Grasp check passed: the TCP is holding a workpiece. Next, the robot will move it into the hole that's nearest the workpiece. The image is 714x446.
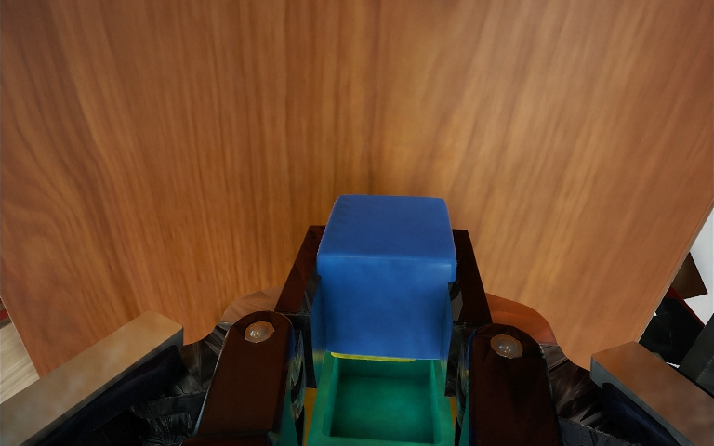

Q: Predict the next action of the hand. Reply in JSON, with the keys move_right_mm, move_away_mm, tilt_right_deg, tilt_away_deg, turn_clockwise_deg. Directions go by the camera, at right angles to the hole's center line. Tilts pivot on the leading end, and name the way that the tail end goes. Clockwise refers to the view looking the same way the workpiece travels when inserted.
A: {"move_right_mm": -0.3, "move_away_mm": 3.1, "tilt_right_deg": 0, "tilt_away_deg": 1, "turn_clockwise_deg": -1}

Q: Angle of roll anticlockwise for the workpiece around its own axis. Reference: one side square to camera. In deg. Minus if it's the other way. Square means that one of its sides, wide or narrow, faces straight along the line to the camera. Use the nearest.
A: -1.9

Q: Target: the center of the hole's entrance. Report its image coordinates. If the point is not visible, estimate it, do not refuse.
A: (382, 387)

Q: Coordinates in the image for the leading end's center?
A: (385, 315)

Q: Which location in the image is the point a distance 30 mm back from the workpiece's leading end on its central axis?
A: (387, 222)

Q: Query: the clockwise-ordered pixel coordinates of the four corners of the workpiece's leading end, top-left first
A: (340, 278), (436, 284), (443, 364), (322, 355)

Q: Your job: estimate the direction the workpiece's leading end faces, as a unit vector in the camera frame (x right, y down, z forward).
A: [0.02, 0.87, 0.50]

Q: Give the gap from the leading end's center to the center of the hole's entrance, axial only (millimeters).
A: 33.6 mm

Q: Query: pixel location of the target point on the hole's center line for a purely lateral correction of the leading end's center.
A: (384, 308)

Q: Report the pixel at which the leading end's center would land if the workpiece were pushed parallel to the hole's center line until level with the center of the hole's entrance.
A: (383, 396)
